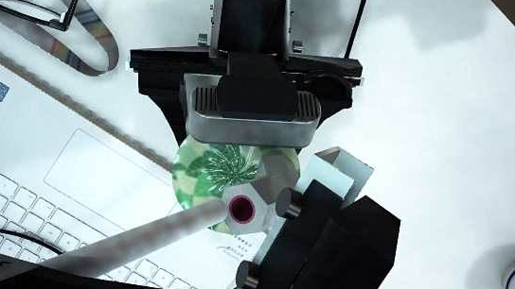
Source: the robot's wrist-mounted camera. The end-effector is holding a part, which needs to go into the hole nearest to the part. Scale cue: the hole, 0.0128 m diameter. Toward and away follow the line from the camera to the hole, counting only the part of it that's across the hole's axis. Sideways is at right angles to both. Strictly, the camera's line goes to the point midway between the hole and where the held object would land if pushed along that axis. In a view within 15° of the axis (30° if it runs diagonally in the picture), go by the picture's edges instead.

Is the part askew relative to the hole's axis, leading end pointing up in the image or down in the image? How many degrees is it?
Up, 1 degree
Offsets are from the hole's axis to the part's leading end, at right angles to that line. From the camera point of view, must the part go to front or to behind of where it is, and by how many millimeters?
To behind, 2.8 mm
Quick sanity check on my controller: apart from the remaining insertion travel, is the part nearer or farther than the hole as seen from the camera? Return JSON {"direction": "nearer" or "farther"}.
{"direction": "nearer"}
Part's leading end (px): [217, 210]
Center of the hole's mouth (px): [241, 209]
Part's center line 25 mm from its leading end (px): [188, 221]
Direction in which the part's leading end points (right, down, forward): [0.49, -0.09, 0.87]
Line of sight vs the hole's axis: 29 degrees
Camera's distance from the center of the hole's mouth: 26.6 cm
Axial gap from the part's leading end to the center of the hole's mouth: 28.2 mm
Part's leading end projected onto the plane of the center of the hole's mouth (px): [243, 200]
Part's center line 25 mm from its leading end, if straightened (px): [189, 220]
